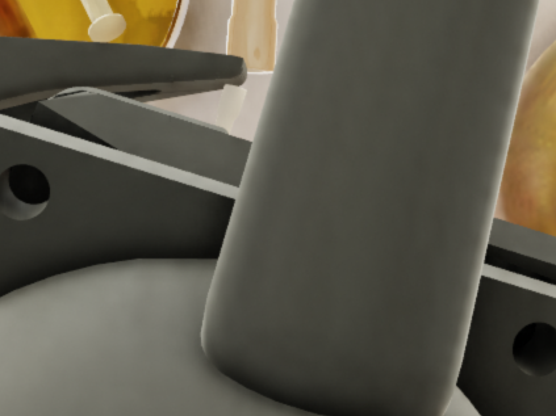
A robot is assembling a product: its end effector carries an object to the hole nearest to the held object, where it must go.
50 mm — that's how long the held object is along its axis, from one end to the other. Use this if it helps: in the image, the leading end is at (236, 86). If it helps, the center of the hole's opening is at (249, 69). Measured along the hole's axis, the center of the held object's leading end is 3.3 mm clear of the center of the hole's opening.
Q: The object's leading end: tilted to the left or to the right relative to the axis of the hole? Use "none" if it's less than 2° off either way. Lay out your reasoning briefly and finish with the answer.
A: Leading end at (236, 86)
10 mm back along its center line: (218, 139)
If it were straight, that would be at (234, 142)
The difference has a component of 16.2 px to the left
At about 5.62 px/mm, that's 16.2 / 5.62 = 2.9 mm
Its rear end leans asin(2.9 / 10) = 17° that way, so its leading end points to the right
Final answer: Right

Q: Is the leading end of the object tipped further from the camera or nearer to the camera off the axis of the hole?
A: Nearer

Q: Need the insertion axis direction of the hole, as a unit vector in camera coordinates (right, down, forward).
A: [0.02, -0.98, 0.20]

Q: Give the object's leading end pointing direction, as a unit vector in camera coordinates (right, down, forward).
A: [0.31, -0.95, 0.03]

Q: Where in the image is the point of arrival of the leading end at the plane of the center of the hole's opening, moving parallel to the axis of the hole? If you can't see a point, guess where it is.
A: (236, 67)
